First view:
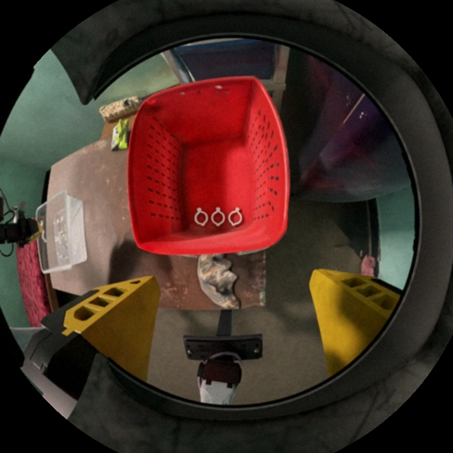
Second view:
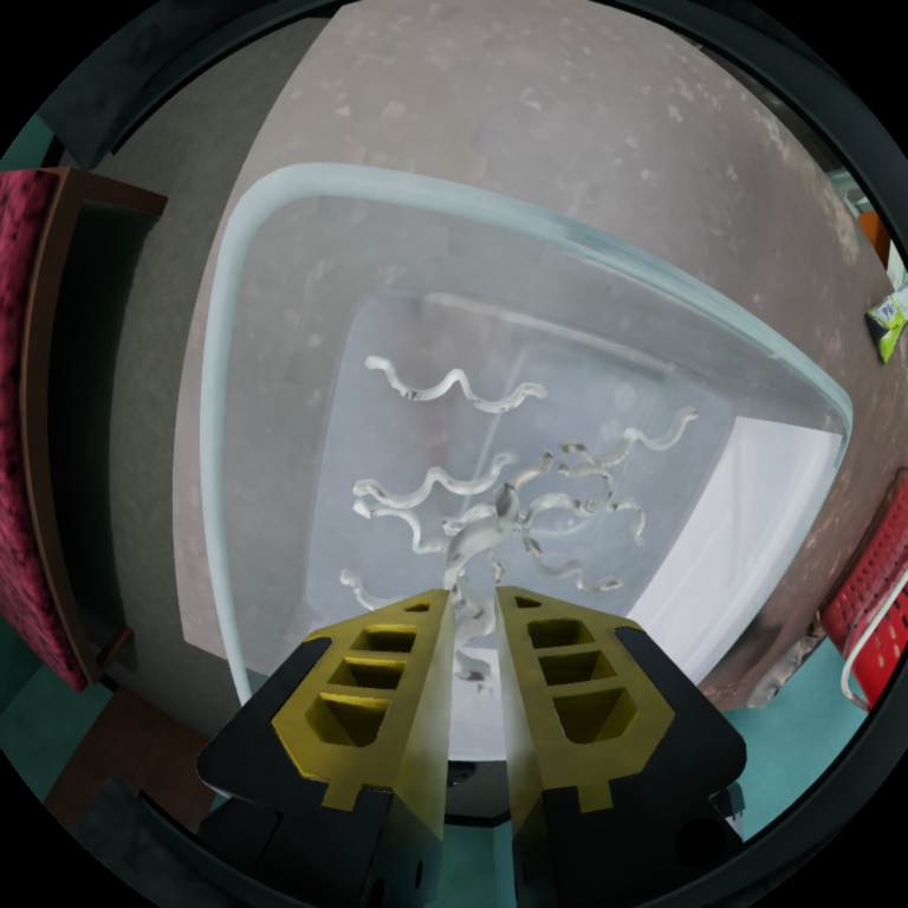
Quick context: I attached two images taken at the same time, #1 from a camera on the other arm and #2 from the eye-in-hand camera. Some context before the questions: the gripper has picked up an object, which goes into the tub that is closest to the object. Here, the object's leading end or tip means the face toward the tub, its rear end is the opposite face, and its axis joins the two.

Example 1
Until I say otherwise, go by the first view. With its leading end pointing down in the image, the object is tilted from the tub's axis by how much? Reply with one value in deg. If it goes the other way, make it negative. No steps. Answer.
-2
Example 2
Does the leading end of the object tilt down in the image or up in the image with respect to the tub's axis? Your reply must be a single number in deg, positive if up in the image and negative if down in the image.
2
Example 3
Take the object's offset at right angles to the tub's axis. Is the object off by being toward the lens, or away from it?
Away from the lens, 38 mm.
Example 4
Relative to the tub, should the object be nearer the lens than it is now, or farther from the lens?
Nearer
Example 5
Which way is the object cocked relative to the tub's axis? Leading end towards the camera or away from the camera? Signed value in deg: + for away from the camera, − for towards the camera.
-3
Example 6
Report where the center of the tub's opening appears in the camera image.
x=50, y=234
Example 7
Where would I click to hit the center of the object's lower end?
x=43, y=231
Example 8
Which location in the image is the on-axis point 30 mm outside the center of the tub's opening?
x=42, y=234
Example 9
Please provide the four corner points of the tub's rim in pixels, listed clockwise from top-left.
x=36, y=210, x=65, y=190, x=72, y=266, x=42, y=271
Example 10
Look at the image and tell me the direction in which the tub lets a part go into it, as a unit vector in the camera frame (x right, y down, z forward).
[0.05, 0.03, 1.00]
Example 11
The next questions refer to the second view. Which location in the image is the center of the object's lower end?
x=473, y=604
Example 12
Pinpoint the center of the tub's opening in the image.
x=559, y=631
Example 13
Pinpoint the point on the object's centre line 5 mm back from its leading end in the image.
x=473, y=617
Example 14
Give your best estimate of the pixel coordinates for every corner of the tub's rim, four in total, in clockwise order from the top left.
x=250, y=185, x=855, y=416, x=638, y=739, x=260, y=722
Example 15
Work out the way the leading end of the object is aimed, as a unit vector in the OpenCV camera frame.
[0.01, -0.39, 0.92]
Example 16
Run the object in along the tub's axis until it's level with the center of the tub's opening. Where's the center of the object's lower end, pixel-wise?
x=470, y=588
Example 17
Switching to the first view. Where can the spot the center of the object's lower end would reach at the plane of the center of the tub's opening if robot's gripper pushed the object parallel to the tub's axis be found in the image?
x=45, y=231
